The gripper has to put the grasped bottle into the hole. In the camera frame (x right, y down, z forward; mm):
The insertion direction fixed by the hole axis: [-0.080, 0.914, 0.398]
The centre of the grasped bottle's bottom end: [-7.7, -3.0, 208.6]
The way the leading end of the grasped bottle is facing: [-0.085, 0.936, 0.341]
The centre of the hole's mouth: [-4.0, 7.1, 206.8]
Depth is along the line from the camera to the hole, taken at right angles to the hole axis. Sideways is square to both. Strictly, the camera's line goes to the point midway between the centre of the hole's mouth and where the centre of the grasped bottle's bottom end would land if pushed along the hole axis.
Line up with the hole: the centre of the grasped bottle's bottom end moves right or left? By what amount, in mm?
right, 4 mm

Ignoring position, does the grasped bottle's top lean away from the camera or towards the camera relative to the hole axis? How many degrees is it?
away, 3°

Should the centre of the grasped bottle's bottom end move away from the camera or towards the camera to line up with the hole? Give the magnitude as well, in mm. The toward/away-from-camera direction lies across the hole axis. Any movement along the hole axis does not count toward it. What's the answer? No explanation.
towards, 6 mm
